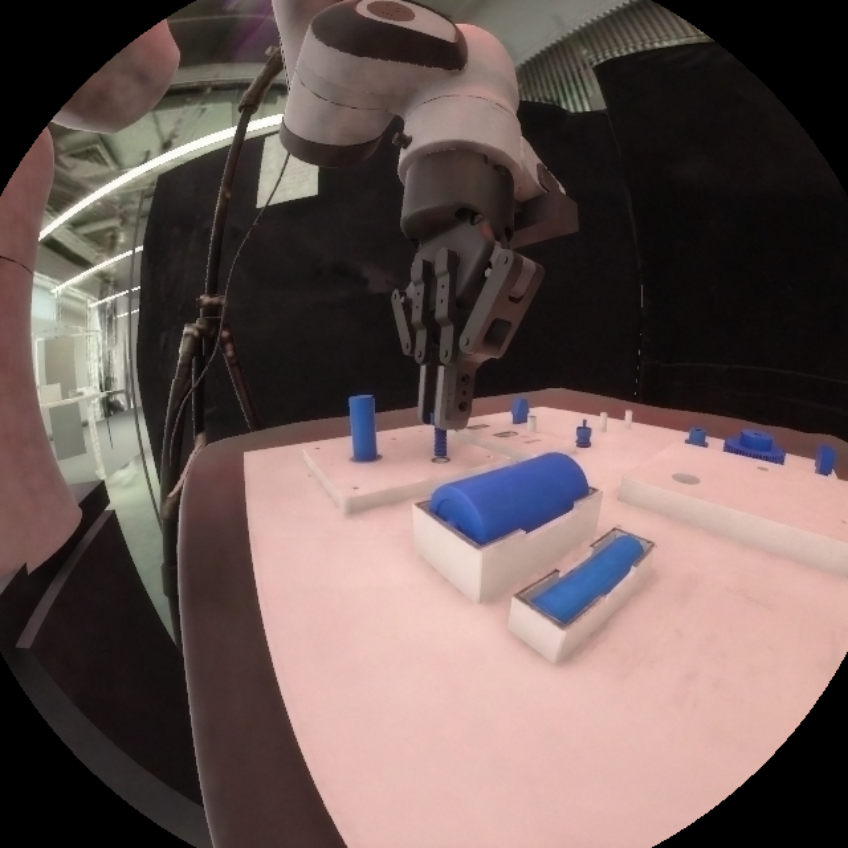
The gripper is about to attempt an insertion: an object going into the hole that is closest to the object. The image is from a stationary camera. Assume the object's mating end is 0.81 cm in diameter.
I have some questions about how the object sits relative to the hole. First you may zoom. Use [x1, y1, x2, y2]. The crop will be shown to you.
[370, 370, 510, 510]
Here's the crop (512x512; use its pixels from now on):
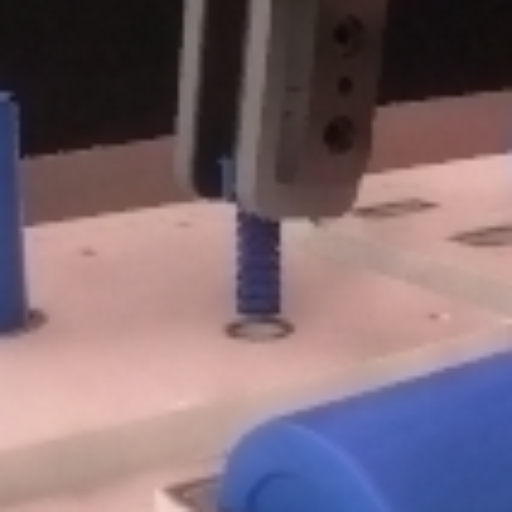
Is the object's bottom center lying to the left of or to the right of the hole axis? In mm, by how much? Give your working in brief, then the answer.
Bottom at [258, 311], hole at [258, 328]
Gap along the axis ≈ 1.2 mm
Pushed straight in, it lands at [258, 317]
Its miss has a component of 0.0 px to the right
Scale that way ≈ 5.71 px/mm
Offset = 0.0 / 5.71 = 0.0 mm
=> 0.0 mm
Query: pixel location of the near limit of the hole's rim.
[259, 336]
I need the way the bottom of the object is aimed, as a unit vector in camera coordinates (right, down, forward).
[0.01, 0.98, 0.19]
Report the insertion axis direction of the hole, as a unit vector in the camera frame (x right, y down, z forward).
[0.03, 0.98, 0.20]
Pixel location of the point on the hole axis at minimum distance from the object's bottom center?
[258, 322]
